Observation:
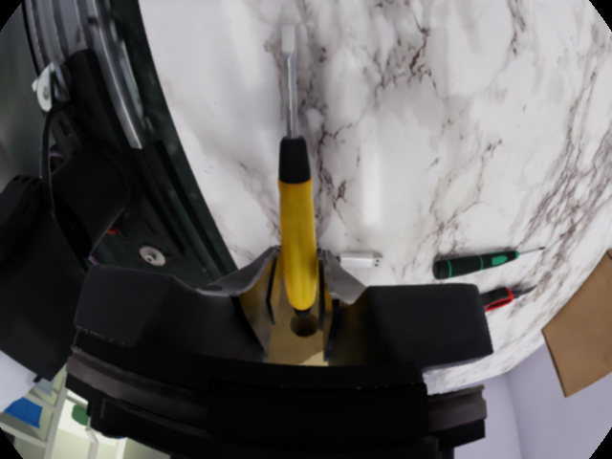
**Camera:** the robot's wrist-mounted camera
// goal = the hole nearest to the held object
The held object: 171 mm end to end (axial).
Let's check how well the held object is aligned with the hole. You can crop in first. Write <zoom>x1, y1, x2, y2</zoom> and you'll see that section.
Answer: <zoom>230, 220, 380, 370</zoom>
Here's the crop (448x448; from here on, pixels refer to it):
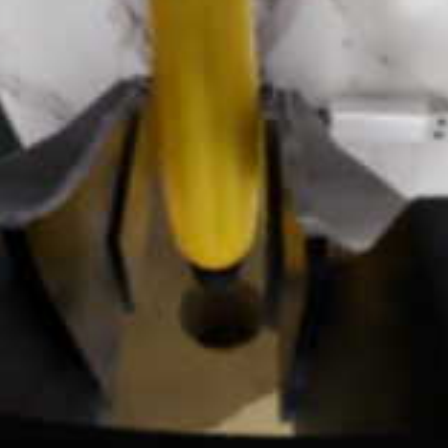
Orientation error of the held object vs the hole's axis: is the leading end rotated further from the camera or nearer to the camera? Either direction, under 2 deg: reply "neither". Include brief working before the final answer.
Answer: Leading end at x=216, y=278
50 mm back along its center line: x=207, y=127
If it were straight, that would be at x=199, y=147
The difference has a component of 19.7 px further from the camera
At about 3.9 px/mm, that's 19.7 / 3.9 = 5.1 mm
Its back end leans asin(5.1 / 50) = 6° that way, so its leading end points nearer to the camera
=> Nearer
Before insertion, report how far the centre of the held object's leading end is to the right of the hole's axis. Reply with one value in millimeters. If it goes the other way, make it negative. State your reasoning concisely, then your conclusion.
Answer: Leading end at x=216, y=278, hole at x=222, y=310
Gap along the axis ≈ 17.0 mm
Pushed straight in, it lands at x=221, y=309
Its miss has a component of 0.9 px to the left
Scale that way ≈ 3.88 px/mm
Offset = 0.9 / 3.88 = 0.2 mm
=> -0.2
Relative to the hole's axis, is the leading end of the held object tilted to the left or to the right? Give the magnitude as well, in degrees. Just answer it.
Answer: Left, 2 deg
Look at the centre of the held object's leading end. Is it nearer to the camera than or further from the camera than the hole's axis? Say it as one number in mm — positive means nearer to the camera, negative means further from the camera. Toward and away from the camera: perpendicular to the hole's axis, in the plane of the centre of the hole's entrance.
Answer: -0.3
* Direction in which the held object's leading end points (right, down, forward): [0.03, 0.82, 0.57]
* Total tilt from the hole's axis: 6 deg
